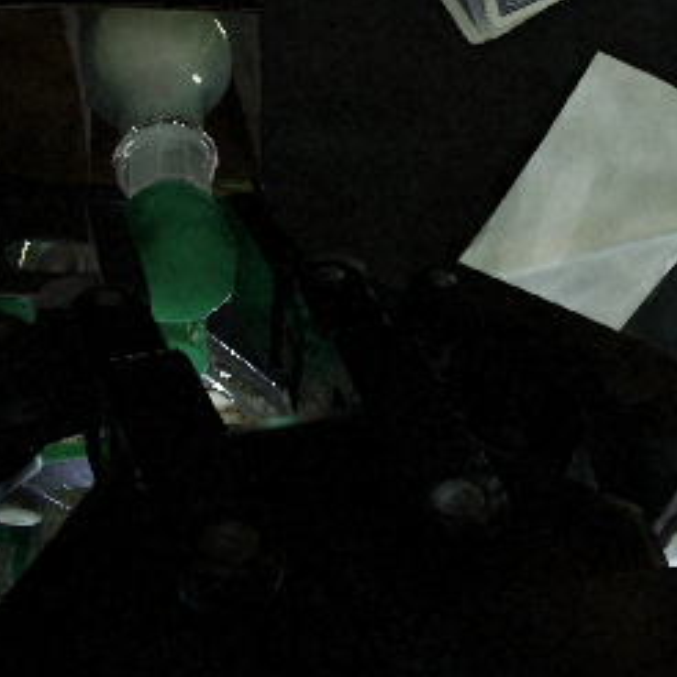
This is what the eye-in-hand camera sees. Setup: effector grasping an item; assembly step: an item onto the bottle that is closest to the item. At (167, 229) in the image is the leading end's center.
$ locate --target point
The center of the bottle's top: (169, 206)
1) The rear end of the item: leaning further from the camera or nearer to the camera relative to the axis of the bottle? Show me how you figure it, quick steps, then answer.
Leading end at (167, 229)
10 mm back along its center line: (176, 255)
If it were straight, that would be at (170, 260)
The difference has a component of 4.5 px nearer to the camera
At about 3.4 px/mm, that's 4.5 / 3.4 = 1.3 mm
Its rear end leans asin(1.3 / 10) = 7° that way, so its leading end points further from the camera
So: nearer

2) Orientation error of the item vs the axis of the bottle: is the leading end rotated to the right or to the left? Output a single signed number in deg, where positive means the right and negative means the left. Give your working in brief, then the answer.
Leading end at (167, 229)
10 mm back along its center line: (176, 255)
If it were straight, that would be at (170, 260)
The difference has a component of 6.0 px to the right
At about 4.7 px/mm, that's 6.0 / 4.7 = 1.3 mm
Its rear end leans asin(1.3 / 10) = 7° that way, so its leading end points to the left
So: -7

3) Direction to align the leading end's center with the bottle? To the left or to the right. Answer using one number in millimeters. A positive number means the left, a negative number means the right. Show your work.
Leading end at (167, 229), bottle at (169, 206)
Gap along the axis ≈ 12.6 mm
Pushed straight on, it lands at (164, 194)
Its miss has a component of 3.8 px to the left
Scale that way ≈ 4.24 px/mm
Offset = 3.8 / 4.24 = 0.9 mm
So: -0.9

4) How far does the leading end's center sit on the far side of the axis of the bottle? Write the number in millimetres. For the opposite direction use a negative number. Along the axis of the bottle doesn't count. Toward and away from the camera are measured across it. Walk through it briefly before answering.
Leading end at (167, 229), bottle at (169, 206)
Gap along the axis ≈ 12.6 mm
Pushed straight on, it lands at (164, 194)
Its miss has a component of 13.0 px nearer to the camera
Scale that way ≈ 3.28 px/mm
Offset = 13.0 / 3.28 = 4.0 mm
So: -4.0

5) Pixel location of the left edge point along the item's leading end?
(112, 239)
